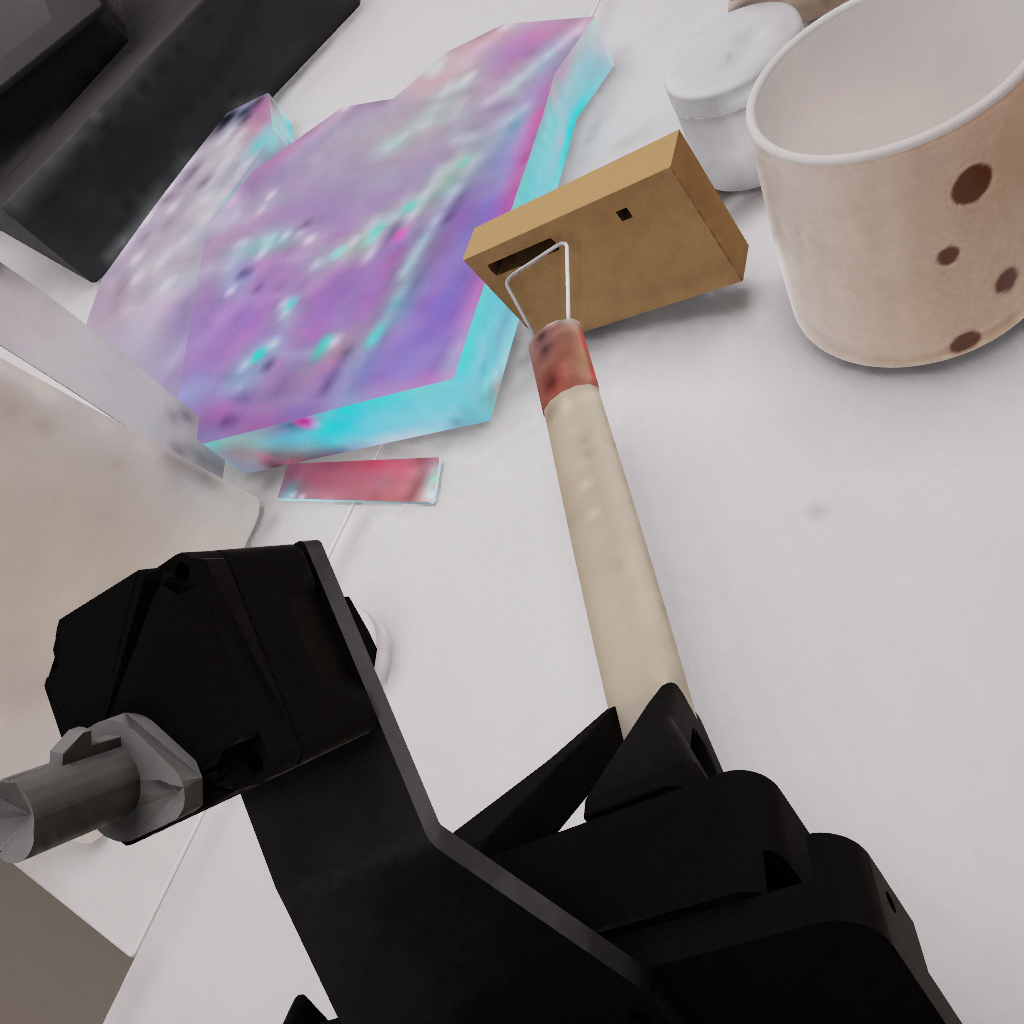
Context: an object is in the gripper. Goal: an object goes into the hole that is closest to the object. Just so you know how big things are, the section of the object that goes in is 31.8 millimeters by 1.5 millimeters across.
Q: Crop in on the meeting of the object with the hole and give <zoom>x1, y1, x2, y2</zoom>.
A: <zoom>350, 140, 680, 470</zoom>
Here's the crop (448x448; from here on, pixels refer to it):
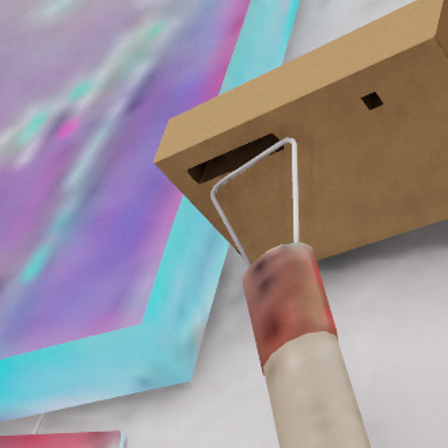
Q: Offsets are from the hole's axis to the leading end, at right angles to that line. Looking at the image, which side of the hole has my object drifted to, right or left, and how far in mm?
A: Right, 5.1 mm
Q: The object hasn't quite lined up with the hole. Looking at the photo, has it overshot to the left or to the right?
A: It has overshot to the right.
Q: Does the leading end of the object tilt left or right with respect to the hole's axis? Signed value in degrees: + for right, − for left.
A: -18
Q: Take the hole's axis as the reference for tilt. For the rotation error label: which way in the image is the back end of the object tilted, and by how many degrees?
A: Right, 18°
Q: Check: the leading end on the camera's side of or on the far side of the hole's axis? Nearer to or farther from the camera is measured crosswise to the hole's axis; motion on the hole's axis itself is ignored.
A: Camera's side
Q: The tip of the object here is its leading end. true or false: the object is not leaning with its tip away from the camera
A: false
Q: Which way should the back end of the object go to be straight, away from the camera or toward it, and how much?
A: Away from the camera, 17 degrees.
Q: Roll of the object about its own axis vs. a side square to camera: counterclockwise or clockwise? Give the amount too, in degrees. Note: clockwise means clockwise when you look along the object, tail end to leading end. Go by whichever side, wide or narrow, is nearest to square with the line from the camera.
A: Counterclockwise, 20°
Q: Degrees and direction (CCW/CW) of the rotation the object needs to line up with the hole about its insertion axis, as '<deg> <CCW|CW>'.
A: 4 CCW
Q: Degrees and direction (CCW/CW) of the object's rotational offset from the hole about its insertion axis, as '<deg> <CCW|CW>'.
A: 4 CW
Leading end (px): [250, 161]
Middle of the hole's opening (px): [234, 159]
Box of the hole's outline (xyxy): [185, 132, 286, 184]
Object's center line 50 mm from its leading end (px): [276, 262]
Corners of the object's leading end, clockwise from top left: [213, 184], [286, 134], [289, 138], [215, 187]
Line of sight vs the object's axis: 34°
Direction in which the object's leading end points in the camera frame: [-0.13, -0.77, 0.62]
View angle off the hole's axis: 47°
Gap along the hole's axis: 6.2 mm
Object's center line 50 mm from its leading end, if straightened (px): [210, 285]
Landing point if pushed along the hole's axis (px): [255, 147]
